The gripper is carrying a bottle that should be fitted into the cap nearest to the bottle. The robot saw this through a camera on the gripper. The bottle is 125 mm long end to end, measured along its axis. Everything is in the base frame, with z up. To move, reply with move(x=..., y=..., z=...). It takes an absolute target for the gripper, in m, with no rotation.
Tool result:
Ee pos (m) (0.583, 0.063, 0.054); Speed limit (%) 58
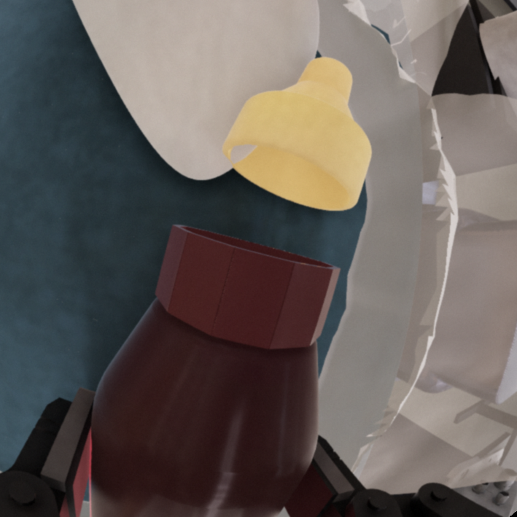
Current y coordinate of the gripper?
0.063 m
